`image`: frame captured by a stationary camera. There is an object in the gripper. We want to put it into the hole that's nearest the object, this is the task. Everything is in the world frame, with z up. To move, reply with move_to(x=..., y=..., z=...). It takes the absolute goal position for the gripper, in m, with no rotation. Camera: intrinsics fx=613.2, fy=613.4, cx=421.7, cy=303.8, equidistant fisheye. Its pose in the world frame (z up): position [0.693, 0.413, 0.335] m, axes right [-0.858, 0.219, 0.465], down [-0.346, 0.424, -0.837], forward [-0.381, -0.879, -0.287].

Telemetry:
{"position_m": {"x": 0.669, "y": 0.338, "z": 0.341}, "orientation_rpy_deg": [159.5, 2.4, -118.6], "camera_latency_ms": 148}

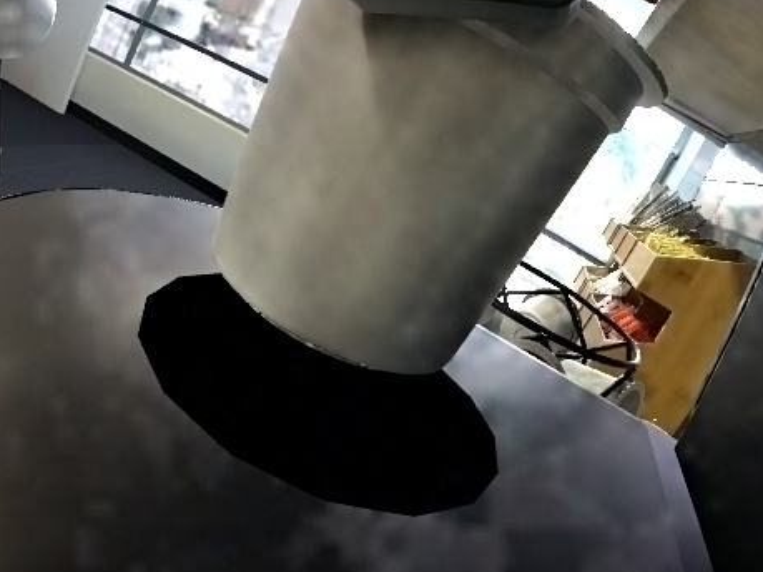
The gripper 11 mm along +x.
move_to(x=0.680, y=0.338, z=0.341)
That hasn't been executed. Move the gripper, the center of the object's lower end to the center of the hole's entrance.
move_to(x=0.665, y=0.338, z=0.331)
